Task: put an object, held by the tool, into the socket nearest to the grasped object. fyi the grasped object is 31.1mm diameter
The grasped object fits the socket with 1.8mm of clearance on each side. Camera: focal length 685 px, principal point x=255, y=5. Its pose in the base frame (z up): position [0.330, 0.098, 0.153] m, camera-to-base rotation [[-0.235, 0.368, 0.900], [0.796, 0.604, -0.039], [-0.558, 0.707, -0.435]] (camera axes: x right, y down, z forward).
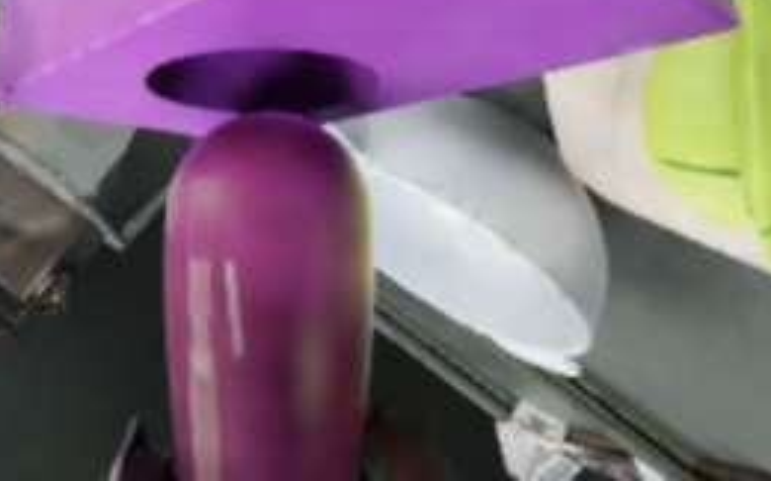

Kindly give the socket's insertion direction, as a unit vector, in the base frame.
[0.00, -0.57, -0.82]
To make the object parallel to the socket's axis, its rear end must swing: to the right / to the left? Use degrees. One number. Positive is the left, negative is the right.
-0.7
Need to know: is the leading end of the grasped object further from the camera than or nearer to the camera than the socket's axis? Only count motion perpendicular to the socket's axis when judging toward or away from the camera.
further
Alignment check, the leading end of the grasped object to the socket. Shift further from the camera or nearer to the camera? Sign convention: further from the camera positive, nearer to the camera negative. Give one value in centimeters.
-1.1
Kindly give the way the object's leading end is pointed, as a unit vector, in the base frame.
[0.09, -0.54, -0.84]
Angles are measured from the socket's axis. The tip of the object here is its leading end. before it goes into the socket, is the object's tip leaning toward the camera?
no
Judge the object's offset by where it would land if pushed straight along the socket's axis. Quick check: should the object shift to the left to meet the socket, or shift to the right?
It should shift to the left.
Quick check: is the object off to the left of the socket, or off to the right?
It's off to the right.
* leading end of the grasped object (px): x=269, y=116
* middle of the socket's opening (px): x=262, y=85
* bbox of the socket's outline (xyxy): [144, 48, 380, 113]
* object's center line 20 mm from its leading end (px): x=269, y=246
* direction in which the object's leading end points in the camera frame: [0.01, -0.89, 0.46]
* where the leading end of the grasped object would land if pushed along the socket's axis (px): x=269, y=103
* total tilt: 5.4°
